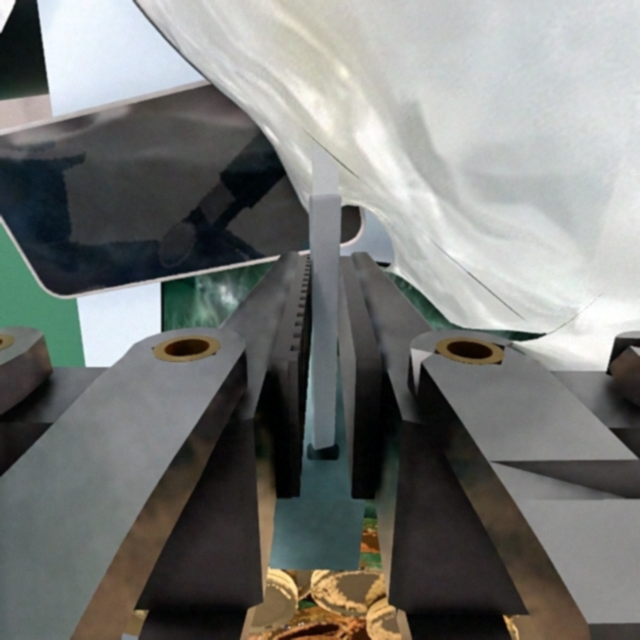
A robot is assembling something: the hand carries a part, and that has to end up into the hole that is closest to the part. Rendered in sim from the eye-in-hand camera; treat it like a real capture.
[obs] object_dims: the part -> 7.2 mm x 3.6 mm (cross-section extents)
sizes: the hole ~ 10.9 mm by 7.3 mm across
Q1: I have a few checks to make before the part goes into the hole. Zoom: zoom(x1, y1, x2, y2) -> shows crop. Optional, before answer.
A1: zoom(240, 350, 370, 480)
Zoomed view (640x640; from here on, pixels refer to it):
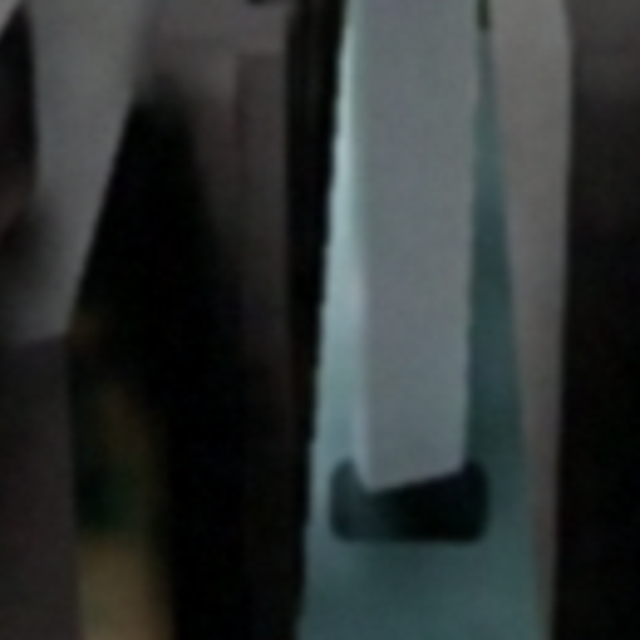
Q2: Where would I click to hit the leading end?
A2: [408, 466]
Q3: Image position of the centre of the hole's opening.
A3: [409, 499]
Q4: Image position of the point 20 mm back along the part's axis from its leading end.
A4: [411, 246]
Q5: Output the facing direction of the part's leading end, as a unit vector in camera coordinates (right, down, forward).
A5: [0.00, 0.84, 0.54]
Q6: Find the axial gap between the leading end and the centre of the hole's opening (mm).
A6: 3
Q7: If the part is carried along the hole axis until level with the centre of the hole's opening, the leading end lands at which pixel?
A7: [408, 500]
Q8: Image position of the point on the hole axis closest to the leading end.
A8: [409, 466]
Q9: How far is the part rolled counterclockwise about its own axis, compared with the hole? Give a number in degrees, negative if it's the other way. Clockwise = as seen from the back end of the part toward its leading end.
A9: 17
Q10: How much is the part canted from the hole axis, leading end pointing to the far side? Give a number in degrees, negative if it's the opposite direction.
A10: 1
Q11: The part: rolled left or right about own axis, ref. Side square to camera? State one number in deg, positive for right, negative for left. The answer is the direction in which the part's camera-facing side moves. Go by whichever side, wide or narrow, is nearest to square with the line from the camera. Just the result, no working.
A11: 18
